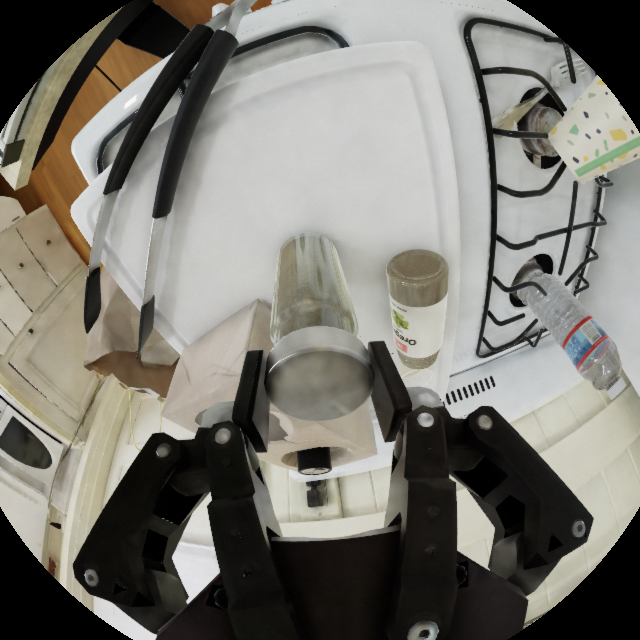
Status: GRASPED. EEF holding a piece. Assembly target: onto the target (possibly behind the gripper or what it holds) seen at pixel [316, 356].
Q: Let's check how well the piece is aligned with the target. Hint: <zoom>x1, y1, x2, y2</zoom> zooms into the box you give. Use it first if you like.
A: <zoom>210, 230, 400, 420</zoom>
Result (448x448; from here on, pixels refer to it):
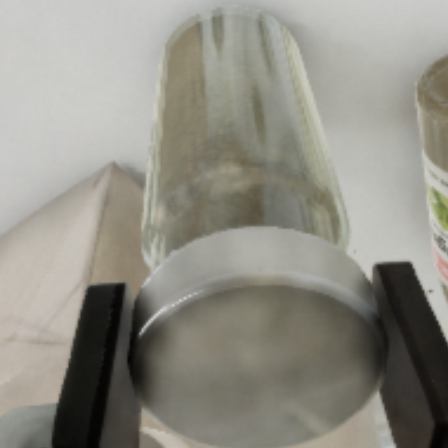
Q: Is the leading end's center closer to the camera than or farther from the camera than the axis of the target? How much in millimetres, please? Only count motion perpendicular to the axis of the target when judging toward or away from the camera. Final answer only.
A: Farther, 0.1 mm
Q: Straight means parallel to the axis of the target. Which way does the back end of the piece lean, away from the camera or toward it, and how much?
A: Toward the camera, 9 degrees.
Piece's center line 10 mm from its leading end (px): (259, 367)
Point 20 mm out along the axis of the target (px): (260, 389)
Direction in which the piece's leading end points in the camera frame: [-0.07, -0.54, 0.84]
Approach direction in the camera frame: [-0.08, -0.67, 0.74]
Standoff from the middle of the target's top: 6.5 mm
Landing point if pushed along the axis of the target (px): (252, 299)
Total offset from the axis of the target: 0.2 mm
